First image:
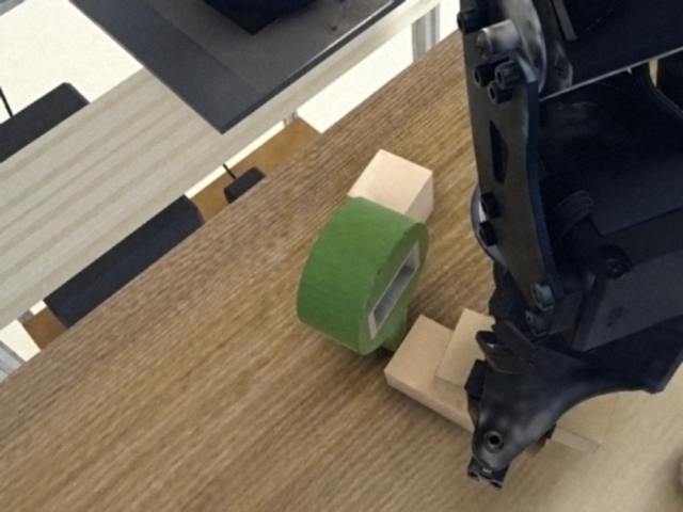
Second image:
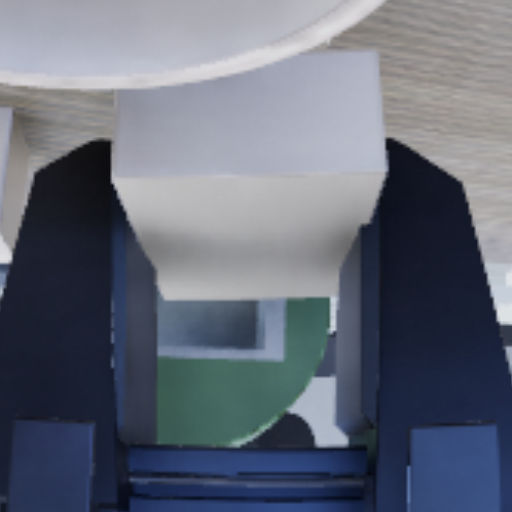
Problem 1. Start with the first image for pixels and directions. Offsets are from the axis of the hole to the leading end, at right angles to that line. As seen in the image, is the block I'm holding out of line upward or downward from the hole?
downward
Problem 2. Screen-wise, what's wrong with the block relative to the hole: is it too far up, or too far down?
It's too far down on the screen.
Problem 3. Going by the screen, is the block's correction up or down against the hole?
The correction is up on the screen.
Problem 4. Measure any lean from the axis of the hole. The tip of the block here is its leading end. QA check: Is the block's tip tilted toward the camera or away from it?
The tip is tilted 2.1° toward the camera.
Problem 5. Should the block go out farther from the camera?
Yes
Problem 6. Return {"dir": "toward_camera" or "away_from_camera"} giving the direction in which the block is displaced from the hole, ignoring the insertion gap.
{"dir": "toward_camera"}
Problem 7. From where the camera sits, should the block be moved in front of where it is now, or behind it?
behind
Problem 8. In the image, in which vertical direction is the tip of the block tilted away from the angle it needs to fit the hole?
Down
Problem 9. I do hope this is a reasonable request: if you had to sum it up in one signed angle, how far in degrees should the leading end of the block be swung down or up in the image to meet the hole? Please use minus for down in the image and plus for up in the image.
+4.7°
